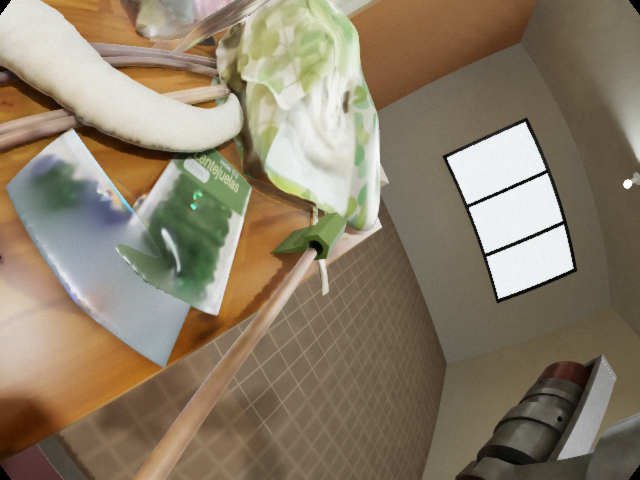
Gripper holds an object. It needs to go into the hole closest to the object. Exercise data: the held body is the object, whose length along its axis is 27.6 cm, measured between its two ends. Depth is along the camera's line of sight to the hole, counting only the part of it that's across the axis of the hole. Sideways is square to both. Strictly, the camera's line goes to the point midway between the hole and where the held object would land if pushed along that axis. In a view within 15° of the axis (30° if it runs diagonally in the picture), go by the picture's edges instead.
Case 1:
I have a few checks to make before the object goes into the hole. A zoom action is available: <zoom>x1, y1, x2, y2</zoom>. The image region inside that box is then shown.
<zoom>250, 200, 350, 300</zoom>
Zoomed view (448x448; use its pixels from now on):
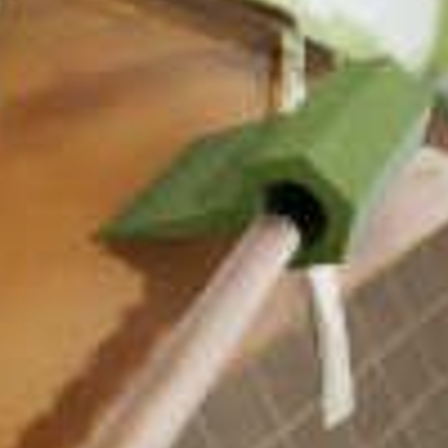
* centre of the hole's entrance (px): (291, 215)
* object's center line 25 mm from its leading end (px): (230, 300)
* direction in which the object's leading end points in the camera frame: [0.27, -0.39, 0.88]
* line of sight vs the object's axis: 32°
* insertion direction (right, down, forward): [0.35, -0.43, 0.83]
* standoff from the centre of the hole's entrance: 4.3 mm
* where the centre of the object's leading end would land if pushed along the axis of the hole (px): (285, 223)
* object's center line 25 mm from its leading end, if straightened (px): (219, 306)
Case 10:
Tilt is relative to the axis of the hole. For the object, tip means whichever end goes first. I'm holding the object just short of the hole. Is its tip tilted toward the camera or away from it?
Away from the camera.
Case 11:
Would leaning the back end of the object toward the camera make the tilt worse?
Yes
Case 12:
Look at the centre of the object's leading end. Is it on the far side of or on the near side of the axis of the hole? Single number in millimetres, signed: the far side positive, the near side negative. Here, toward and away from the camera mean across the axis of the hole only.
+2.3
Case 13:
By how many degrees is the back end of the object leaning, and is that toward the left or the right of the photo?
2°, toward the right.
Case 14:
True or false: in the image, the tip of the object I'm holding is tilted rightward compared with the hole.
False
